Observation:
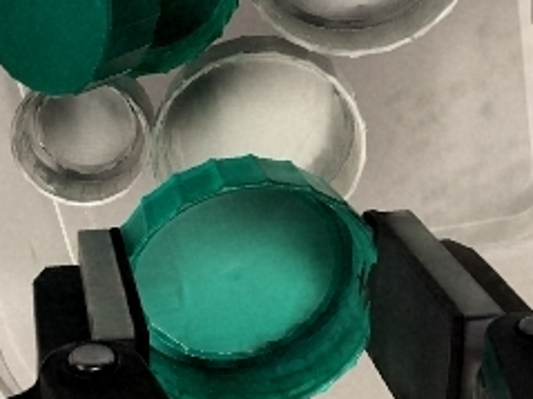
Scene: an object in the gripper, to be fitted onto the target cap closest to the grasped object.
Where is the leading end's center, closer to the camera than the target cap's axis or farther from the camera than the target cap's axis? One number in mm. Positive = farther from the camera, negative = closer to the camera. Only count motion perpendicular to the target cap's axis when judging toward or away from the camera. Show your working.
Leading end at (233, 267), target cap at (256, 152)
Gap along the axis ≈ 39.7 mm
Pushed straight on, it lands at (236, 162)
Its miss has a component of 9.7 px farther from the camera
Scale that way ≈ 4.84 px/mm
Offset = 9.7 / 4.84 = 2.0 mm
Answer: 2.0
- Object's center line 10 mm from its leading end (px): (246, 300)
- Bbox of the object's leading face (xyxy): [107, 151, 360, 371]
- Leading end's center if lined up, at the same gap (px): (257, 256)
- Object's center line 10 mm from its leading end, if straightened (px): (232, 300)
